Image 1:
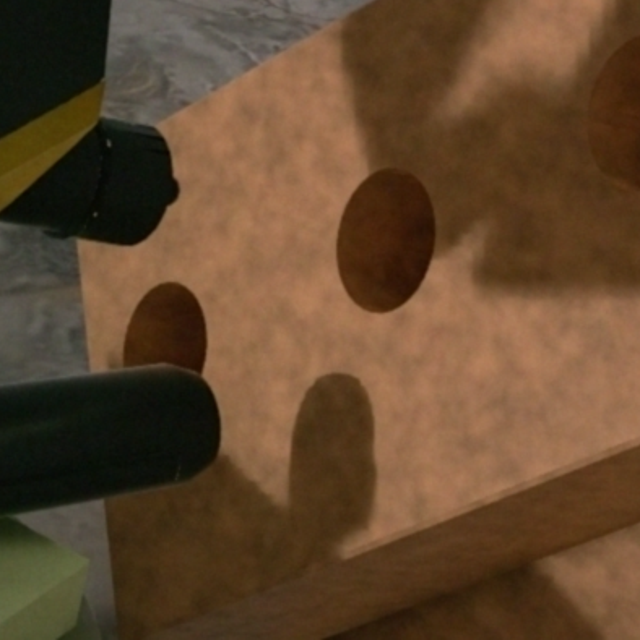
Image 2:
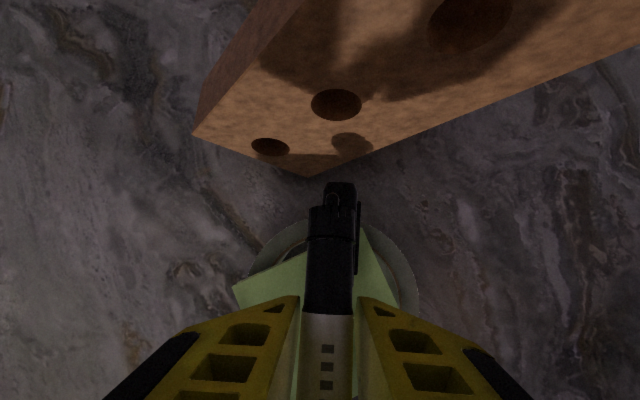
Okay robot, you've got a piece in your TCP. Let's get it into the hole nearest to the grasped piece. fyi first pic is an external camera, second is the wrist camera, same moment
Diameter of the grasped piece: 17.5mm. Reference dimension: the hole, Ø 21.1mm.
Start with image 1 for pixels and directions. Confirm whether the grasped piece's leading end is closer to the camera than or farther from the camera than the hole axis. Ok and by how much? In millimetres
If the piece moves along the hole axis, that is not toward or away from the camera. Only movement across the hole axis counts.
0.7 mm closer
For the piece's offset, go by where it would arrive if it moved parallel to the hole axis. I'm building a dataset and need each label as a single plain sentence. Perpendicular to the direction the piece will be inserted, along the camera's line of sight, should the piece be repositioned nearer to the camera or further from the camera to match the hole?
It should be repositioned further from the camera.
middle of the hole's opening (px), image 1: (385, 240)
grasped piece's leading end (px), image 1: (176, 192)
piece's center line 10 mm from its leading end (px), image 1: (116, 181)
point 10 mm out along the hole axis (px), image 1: (332, 231)
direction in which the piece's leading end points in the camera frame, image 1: [0.72, 0.15, 0.67]
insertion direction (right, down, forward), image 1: [0.73, 0.14, 0.67]
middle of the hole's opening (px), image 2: (336, 106)
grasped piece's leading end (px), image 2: (332, 193)
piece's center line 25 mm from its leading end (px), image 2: (329, 262)
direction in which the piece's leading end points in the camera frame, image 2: [0.05, -0.95, 0.31]
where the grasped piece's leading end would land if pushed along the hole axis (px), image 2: (336, 103)
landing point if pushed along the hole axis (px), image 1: (390, 228)
